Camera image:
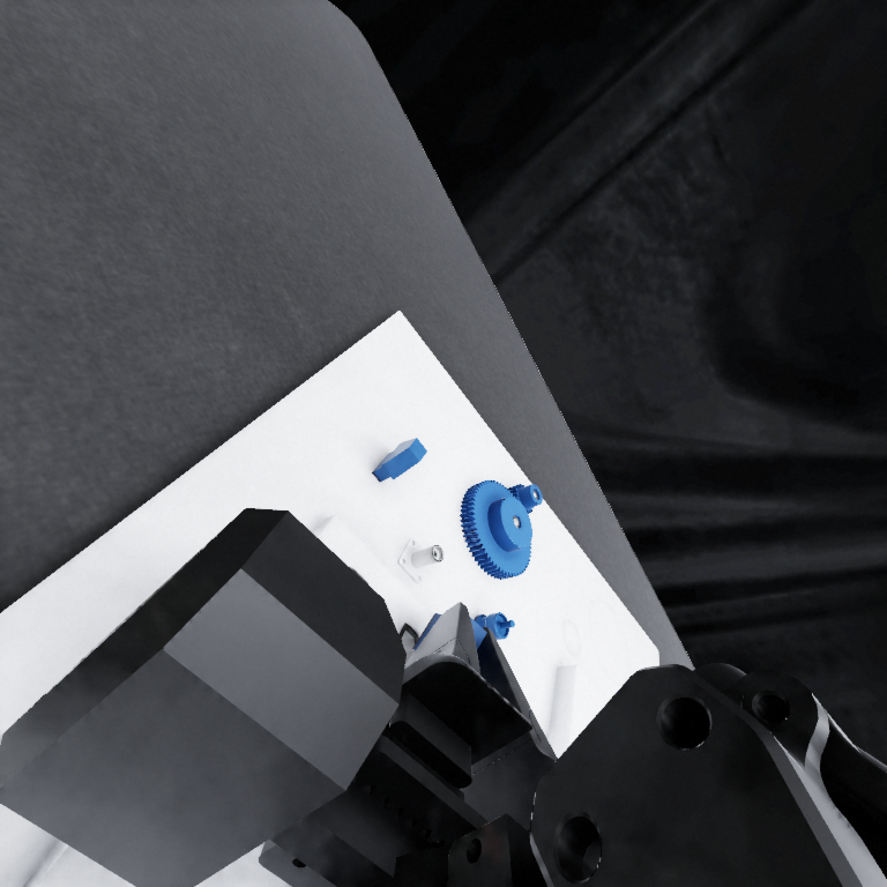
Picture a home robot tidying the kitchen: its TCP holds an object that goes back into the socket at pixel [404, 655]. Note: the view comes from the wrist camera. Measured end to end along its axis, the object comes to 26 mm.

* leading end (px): (430, 636)
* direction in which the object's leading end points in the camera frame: [-0.50, 0.22, 0.84]
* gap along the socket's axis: 0.0079 m
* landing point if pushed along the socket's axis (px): (418, 638)
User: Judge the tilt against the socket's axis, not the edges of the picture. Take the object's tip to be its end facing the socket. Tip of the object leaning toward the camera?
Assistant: No
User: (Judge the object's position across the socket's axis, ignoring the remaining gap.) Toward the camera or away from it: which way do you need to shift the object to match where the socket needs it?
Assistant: Toward
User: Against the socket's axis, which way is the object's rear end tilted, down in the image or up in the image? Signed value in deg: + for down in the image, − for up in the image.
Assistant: 13
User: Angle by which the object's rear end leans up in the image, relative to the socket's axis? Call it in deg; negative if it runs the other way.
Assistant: -13
